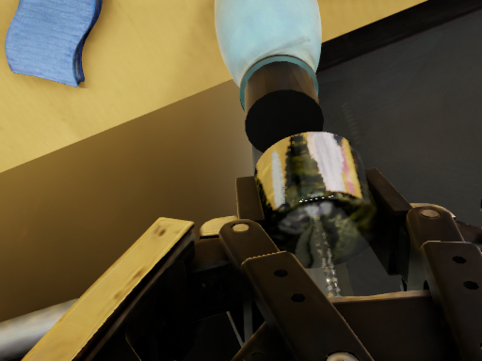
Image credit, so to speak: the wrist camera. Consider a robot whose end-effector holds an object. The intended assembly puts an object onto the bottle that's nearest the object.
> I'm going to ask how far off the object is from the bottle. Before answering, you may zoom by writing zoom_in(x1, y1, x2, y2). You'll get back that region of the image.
zoom_in(250, 60, 480, 290)
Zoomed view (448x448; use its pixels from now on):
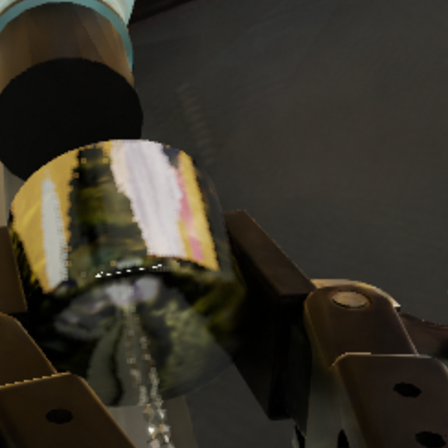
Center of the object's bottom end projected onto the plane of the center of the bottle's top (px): (90, 121)
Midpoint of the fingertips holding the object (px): (109, 264)
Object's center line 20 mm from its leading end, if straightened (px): (126, 288)
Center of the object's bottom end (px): (111, 217)
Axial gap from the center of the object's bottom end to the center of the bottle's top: 35 mm

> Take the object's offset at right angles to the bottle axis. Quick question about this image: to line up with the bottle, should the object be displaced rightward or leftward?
It should be displaced leftward.

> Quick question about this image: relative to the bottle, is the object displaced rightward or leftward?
It's displaced rightward.
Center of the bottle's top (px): (66, 127)
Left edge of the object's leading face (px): (9, 236)

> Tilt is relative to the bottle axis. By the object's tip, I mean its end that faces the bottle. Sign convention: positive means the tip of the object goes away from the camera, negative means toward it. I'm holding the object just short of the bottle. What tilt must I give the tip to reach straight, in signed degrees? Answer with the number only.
9

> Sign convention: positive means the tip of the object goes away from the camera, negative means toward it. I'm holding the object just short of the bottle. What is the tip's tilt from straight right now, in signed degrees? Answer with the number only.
-9
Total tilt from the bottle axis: 9°
